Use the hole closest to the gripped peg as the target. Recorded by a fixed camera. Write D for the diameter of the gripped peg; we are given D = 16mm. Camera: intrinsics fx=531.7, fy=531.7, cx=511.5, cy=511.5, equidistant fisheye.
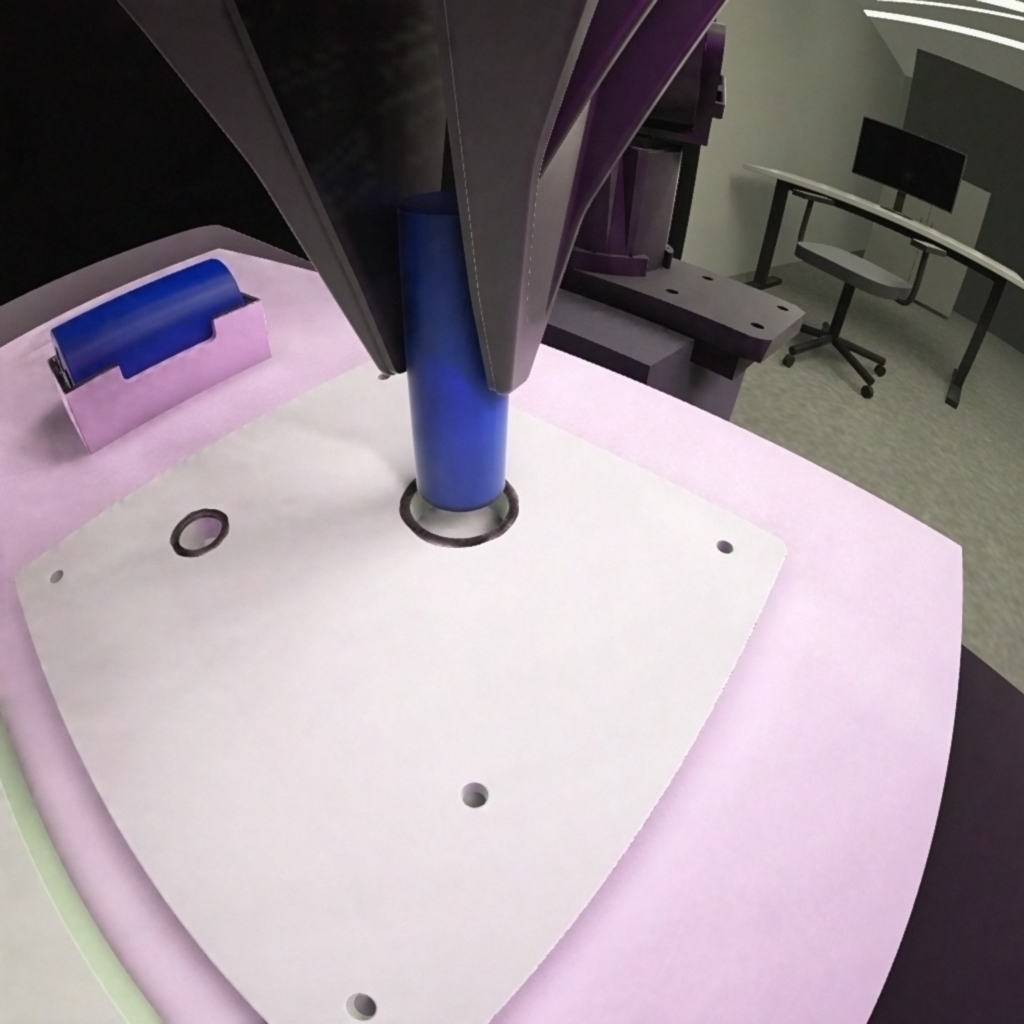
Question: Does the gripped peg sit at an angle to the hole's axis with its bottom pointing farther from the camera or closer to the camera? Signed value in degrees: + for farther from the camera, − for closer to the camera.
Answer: 1
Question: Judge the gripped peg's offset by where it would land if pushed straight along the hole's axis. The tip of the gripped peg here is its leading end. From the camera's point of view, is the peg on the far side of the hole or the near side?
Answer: The far side
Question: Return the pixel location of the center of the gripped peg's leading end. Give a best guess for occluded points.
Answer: (461, 483)
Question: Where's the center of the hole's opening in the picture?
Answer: (459, 502)
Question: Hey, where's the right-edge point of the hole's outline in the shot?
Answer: (509, 501)
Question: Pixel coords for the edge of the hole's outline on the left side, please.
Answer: (409, 503)
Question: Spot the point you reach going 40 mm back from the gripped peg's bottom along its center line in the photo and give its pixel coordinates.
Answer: (457, 267)
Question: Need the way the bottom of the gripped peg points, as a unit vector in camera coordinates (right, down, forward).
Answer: [-0.04, 0.72, 0.70]
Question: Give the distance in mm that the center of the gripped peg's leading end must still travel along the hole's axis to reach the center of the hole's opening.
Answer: 3 mm
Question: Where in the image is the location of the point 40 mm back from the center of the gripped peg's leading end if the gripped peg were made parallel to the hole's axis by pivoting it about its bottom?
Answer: (460, 266)
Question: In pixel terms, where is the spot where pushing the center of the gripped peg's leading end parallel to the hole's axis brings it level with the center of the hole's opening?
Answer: (461, 494)
